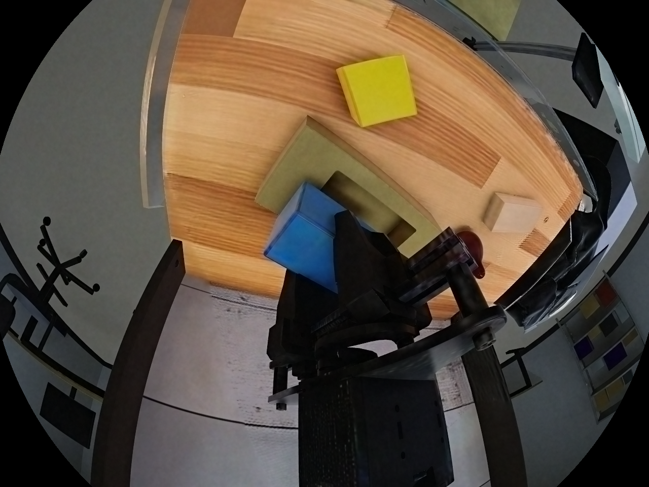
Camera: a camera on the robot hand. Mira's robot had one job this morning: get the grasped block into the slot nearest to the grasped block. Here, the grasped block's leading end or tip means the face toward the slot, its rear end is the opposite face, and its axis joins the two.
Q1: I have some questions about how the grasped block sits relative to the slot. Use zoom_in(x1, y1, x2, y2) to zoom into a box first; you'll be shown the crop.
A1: zoom_in(220, 80, 470, 330)
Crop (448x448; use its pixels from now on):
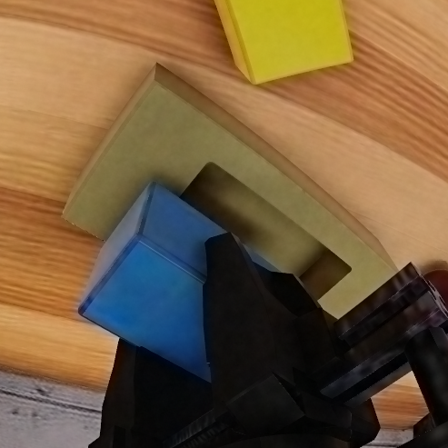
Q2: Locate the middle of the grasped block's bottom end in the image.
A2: (210, 271)
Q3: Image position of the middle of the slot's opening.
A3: (257, 254)
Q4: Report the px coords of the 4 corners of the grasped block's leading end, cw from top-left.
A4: (153, 177), (313, 294), (252, 343), (98, 248)
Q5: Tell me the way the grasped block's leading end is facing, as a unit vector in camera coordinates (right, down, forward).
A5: [0.06, -0.63, 0.77]
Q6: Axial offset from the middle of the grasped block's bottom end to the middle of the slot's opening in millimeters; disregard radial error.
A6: 8 mm
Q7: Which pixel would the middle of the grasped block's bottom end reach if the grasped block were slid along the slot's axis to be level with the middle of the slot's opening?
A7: (207, 255)
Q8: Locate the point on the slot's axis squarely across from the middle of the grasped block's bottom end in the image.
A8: (262, 270)
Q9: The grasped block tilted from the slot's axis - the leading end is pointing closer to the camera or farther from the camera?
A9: Farther
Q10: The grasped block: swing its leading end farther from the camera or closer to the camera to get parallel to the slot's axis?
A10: Closer
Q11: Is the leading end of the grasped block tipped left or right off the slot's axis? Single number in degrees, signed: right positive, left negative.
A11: +5
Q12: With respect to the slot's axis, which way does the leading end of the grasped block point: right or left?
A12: Right
